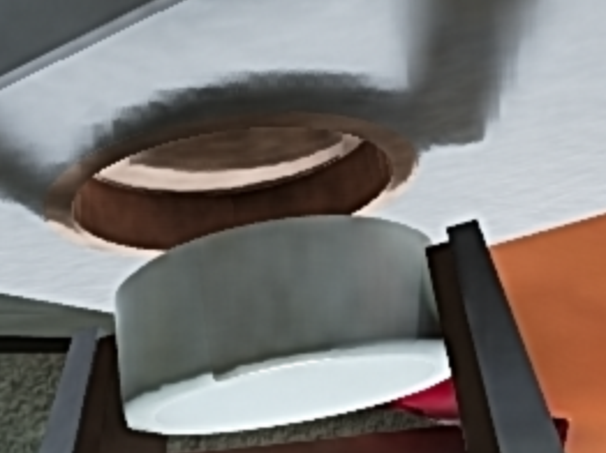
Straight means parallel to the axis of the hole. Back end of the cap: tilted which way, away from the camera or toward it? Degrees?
Toward the camera, 3°
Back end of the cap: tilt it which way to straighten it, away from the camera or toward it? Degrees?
Away from the camera, 3°
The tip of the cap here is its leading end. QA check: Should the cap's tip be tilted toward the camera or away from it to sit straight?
The tip should be tilted 3° toward the camera.
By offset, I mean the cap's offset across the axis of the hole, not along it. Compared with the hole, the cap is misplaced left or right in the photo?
Right
